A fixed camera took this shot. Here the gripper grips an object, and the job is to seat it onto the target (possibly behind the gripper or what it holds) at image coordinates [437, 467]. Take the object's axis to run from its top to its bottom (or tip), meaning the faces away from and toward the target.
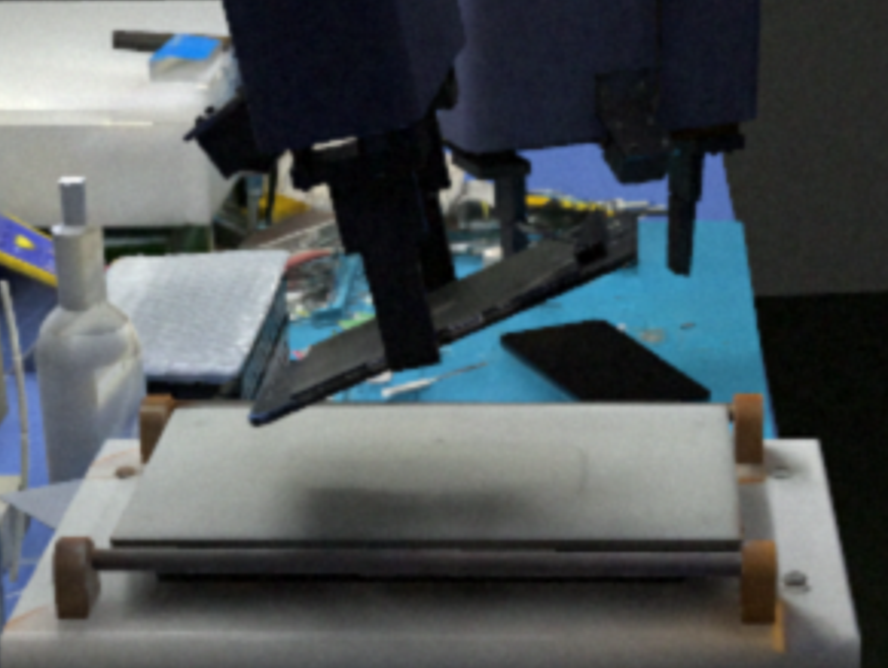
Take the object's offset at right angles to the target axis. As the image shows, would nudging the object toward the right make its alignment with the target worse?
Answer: Yes
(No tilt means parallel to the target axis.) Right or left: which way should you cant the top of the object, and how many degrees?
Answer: Right, 24 degrees
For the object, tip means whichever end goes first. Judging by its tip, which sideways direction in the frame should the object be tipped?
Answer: Left
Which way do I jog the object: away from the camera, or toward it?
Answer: away
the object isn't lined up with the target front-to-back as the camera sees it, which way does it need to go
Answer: back, away from the camera
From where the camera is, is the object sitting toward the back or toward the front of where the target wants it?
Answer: front
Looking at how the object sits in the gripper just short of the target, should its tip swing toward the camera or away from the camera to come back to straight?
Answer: Its tip should swing 6° away from the camera.
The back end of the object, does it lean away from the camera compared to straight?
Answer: Yes
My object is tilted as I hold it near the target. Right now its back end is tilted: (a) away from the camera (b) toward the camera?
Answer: a
